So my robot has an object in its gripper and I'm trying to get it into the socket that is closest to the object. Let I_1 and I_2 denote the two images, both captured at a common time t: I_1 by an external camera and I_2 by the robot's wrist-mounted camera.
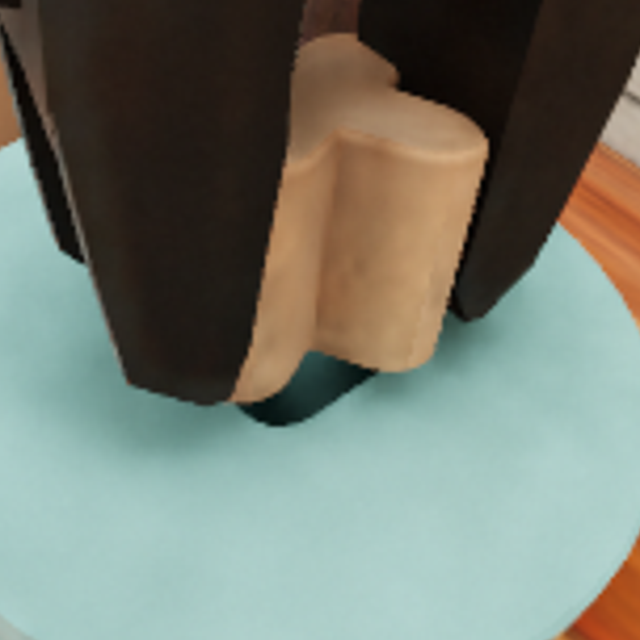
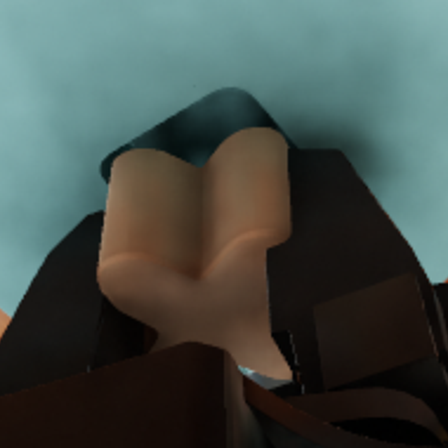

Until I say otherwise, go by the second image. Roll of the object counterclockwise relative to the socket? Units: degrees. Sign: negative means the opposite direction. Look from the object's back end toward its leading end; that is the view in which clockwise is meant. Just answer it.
-23
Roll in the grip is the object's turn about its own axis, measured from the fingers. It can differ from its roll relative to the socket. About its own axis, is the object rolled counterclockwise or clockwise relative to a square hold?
Clockwise
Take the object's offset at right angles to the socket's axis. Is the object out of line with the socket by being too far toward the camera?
No
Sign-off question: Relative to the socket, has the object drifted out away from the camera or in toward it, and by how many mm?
Out away from the camera, 2.8 mm
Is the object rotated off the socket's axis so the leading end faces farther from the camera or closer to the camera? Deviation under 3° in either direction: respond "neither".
Farther
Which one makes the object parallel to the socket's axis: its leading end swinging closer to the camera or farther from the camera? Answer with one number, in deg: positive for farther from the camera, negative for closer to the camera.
-5
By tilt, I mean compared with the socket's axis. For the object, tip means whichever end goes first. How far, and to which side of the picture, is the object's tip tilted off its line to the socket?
2° to the right
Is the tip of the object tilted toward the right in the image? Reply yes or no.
yes
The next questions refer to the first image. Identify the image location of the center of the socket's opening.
[281, 305]
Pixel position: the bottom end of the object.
[284, 300]
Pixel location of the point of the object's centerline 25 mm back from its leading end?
[312, 86]
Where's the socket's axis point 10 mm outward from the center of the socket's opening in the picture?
[293, 237]
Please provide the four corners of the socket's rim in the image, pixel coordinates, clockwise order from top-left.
[115, 279], [288, 202], [445, 326], [274, 443]
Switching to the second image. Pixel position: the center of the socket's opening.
[215, 180]
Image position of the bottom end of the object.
[213, 210]
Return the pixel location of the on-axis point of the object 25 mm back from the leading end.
[215, 324]
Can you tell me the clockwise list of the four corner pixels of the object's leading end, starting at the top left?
[105, 154], [281, 119], [315, 261], [153, 291]
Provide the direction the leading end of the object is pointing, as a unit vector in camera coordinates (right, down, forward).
[-0.07, -0.43, 0.90]
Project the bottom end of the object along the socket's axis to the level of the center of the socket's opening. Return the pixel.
[212, 195]
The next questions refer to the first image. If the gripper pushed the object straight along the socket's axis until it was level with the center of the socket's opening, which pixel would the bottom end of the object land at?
[280, 323]
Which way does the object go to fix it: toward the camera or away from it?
Away from the camera, 2.8 mm.
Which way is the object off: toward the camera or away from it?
Toward the camera, 2.8 mm.
